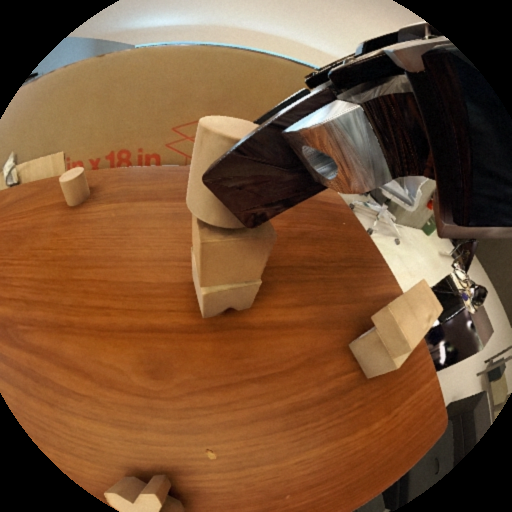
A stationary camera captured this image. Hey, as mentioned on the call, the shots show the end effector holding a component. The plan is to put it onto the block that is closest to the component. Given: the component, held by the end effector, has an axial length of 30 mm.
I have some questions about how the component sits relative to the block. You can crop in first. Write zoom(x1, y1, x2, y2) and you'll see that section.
zoom(160, 130, 330, 300)
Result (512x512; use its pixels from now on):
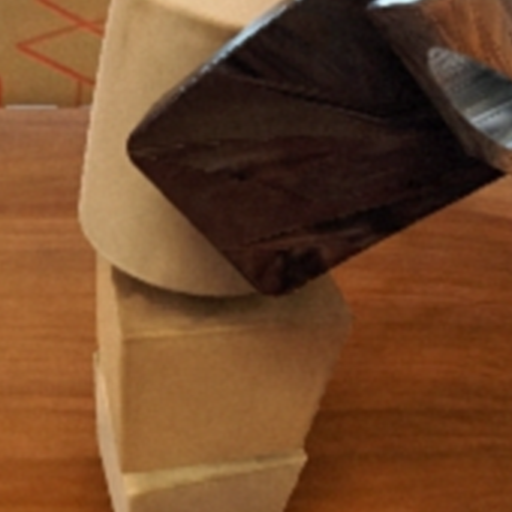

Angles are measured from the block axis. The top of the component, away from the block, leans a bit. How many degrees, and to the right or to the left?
6° to the right

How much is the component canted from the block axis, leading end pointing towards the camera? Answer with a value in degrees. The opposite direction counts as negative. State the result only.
0

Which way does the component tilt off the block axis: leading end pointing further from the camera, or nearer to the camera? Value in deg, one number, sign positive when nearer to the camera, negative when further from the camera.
0

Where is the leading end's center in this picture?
[191, 221]

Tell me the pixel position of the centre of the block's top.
[217, 248]

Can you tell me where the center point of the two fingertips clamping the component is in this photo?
[233, 139]

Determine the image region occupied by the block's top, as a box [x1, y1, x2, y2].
[96, 189, 359, 337]

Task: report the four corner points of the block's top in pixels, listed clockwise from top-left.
[96, 192], [288, 189], [359, 318], [118, 337]

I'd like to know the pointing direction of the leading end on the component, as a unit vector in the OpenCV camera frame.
[-0.31, 0.63, 0.71]

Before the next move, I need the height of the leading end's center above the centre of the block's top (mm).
3.7

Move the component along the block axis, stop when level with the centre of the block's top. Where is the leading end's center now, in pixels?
[188, 244]
